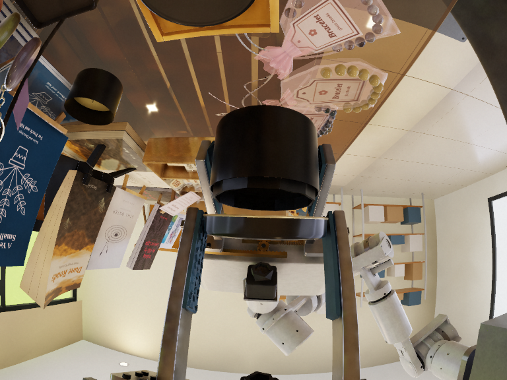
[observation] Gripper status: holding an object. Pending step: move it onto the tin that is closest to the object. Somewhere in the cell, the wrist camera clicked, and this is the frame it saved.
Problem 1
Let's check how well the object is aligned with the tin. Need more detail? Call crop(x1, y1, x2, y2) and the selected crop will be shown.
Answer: crop(170, 130, 370, 330)
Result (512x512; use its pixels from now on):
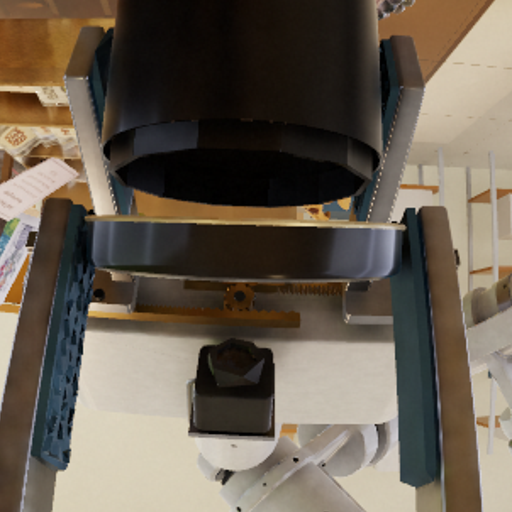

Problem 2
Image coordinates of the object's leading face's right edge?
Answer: (401, 226)

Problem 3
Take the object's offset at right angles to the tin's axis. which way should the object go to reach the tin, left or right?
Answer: left

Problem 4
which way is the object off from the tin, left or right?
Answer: right

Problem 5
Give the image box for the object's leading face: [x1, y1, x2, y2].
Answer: [84, 215, 405, 227]

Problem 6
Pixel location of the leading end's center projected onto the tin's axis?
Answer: (237, 228)

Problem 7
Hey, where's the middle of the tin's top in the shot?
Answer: (240, 183)

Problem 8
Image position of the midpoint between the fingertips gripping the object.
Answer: (244, 228)

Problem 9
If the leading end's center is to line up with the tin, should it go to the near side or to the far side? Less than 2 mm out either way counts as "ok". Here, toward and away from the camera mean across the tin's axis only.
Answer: Far side

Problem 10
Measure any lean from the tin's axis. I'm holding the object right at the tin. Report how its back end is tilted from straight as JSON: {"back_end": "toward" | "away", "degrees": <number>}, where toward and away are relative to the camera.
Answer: {"back_end": "away", "degrees": 8}

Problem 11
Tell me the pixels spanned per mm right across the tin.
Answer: 4.4

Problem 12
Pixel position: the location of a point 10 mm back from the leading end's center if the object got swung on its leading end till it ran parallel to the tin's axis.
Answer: (243, 269)

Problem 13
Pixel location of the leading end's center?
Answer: (245, 223)

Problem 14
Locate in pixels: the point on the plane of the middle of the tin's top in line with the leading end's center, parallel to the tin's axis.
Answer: (247, 176)

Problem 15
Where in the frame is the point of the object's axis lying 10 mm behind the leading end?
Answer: (243, 270)

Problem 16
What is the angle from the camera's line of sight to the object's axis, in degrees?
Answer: 89 degrees
